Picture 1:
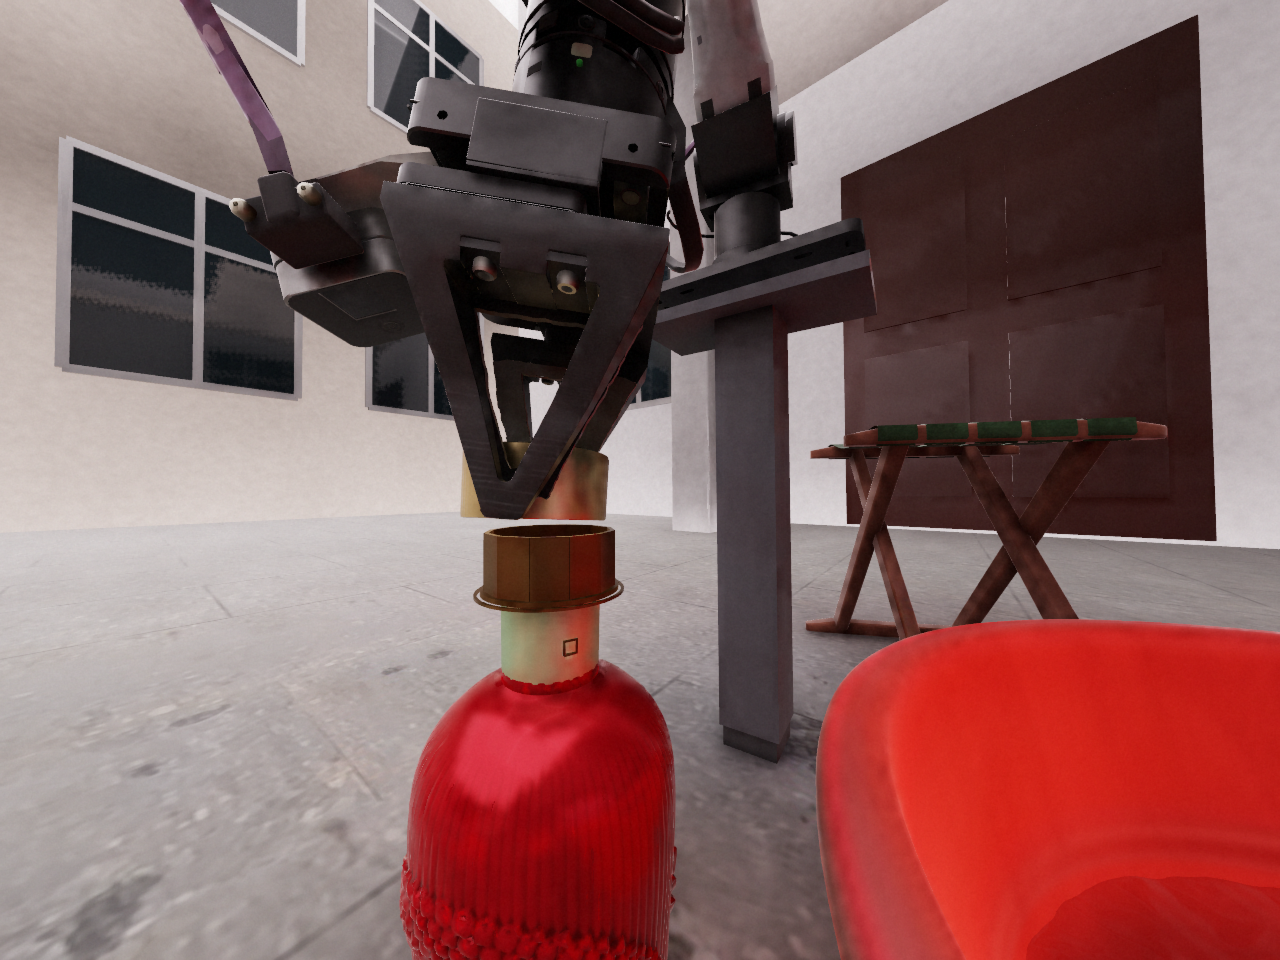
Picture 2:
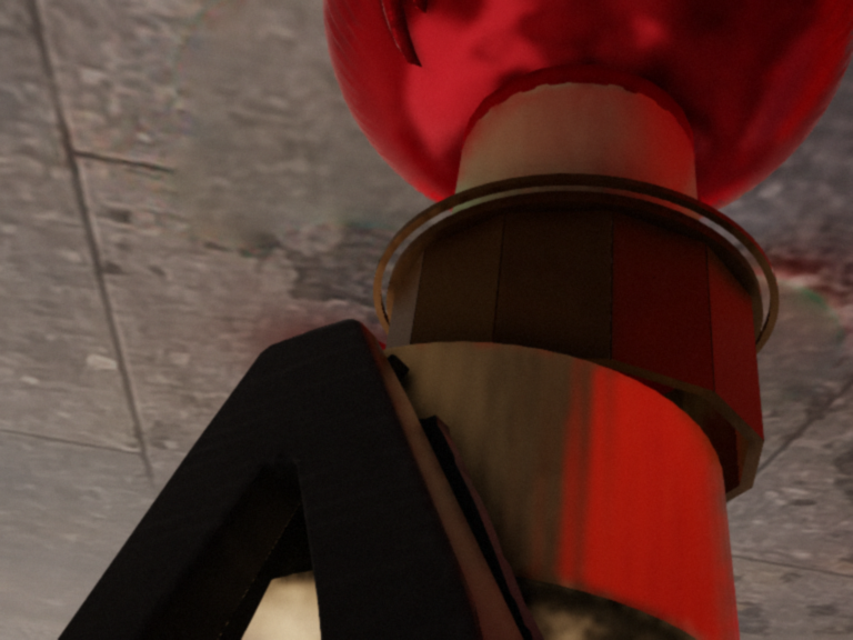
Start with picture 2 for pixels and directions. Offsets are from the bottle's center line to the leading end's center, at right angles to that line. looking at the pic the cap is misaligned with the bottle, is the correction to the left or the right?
to the right
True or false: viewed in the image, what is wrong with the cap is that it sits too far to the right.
False
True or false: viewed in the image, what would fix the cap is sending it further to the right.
True
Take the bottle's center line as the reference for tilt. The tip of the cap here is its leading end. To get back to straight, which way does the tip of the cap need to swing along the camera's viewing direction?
Toward the camera
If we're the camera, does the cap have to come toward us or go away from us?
away from us
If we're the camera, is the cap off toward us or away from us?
toward us
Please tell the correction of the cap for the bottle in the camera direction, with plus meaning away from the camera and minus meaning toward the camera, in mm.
+0.9 mm
